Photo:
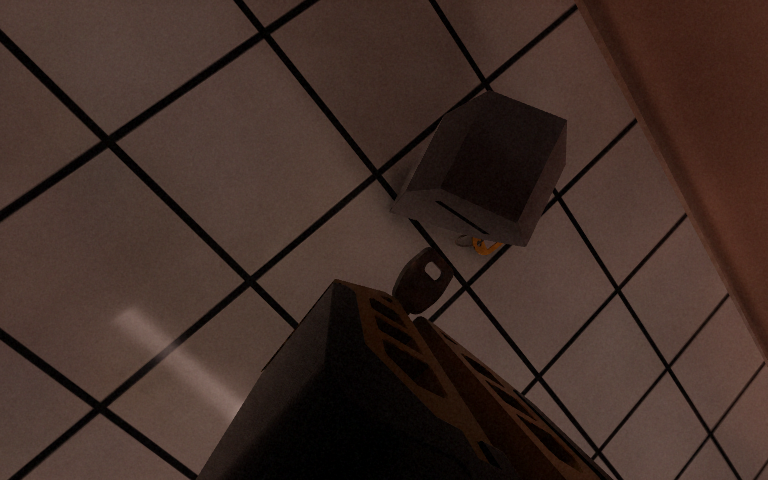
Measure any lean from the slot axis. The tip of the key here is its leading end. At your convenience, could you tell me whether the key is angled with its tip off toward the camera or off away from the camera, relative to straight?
Away
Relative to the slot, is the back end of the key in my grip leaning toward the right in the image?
No
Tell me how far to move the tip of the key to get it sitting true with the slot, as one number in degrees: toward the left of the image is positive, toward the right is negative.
12°
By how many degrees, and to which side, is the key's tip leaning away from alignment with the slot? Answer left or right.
12 degrees, right
